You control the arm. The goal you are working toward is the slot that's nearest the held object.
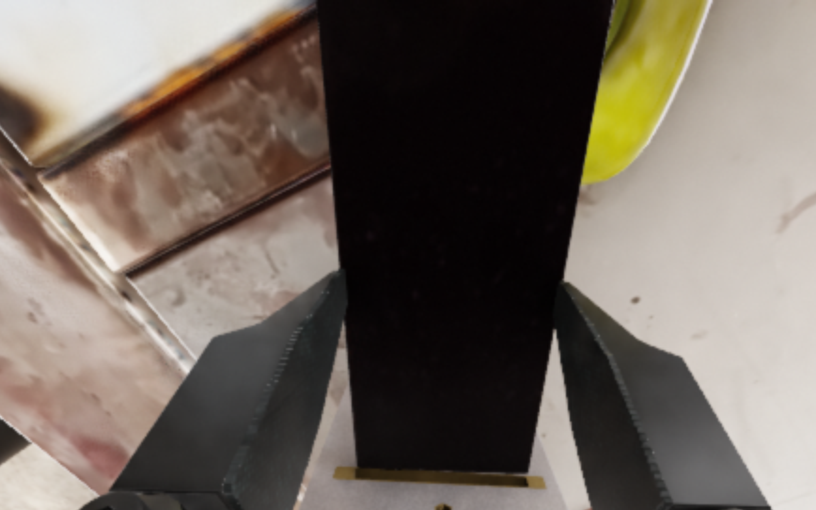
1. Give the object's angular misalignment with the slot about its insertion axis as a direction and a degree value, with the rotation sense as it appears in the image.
clockwise 2 deg
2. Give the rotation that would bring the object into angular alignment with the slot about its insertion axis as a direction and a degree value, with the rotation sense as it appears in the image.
anticlockwise 2 deg
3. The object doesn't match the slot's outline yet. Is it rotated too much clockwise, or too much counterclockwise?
It's rotated too much clockwise.
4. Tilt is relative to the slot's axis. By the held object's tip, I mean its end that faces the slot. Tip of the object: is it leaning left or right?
Right.
